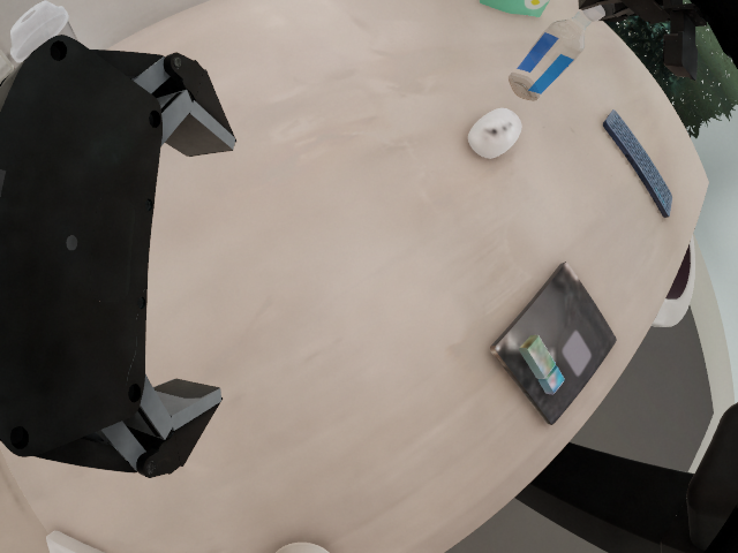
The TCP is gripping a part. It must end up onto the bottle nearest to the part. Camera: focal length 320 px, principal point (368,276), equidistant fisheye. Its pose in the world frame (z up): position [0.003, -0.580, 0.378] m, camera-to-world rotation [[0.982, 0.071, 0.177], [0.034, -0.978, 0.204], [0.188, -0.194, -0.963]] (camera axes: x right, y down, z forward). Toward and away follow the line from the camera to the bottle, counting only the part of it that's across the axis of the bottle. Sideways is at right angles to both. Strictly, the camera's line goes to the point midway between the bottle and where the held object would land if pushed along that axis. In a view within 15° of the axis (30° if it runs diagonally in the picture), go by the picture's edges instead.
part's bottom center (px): (588,14)
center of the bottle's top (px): (584,17)
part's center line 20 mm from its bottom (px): (596,8)
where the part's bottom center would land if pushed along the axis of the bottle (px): (585,17)

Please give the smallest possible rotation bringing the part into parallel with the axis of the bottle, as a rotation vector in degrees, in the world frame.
[-15, -1, 0]

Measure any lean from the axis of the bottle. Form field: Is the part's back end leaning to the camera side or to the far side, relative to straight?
The back end leans 11.6° to the camera side.

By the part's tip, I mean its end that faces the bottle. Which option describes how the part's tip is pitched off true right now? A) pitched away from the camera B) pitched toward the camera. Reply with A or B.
A

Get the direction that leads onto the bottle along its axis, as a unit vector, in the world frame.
[0.00, 0.00, -1.00]

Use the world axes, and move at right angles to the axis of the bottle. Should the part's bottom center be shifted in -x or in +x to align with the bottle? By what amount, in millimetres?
-x, 1.6 mm

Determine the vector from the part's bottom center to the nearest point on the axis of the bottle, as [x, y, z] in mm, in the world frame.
[-1.6, 0.1, 0.0]

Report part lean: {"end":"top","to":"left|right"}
{"end":"top","to":"right"}

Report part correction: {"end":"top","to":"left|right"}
{"end":"top","to":"left"}
